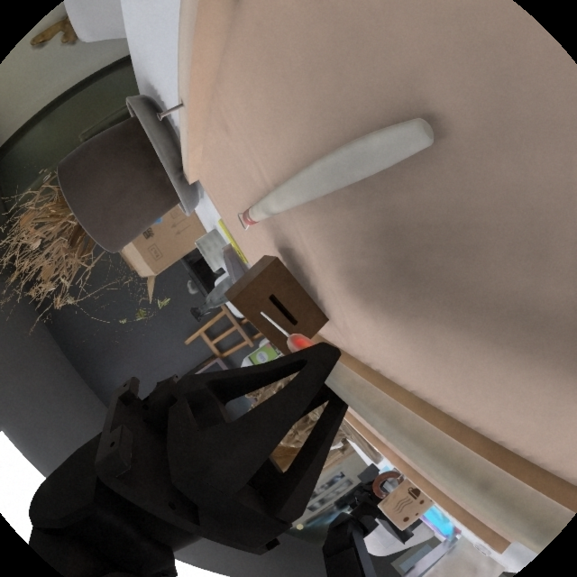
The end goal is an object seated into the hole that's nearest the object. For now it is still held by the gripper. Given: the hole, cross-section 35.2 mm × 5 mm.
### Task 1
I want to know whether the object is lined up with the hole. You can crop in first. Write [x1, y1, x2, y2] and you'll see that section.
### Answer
[220, 280, 330, 390]
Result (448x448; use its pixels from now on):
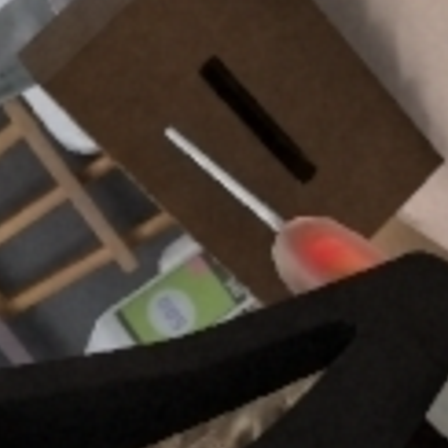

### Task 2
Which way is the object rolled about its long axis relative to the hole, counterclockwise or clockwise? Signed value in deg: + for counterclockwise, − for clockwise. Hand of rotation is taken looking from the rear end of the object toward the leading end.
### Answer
6

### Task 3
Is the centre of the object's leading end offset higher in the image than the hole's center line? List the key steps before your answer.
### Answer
Leading end at x=218, y=171, hole at x=260, y=122
Gap along the axis ≈ 0.8 mm
Pushed straight in, it lands at x=217, y=170
Its miss has a component of 42.7 px down in the image
Scale that way ≈ 4.77 px/mm
Offset = 42.7 / 4.77 = 9.0 mm
Answer: No

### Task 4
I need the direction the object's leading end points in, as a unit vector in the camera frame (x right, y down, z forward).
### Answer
[-0.37, -0.16, 0.91]

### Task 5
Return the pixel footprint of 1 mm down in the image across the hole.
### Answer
4.8

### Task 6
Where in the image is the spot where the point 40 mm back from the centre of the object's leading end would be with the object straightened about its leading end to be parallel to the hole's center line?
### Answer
x=298, y=240
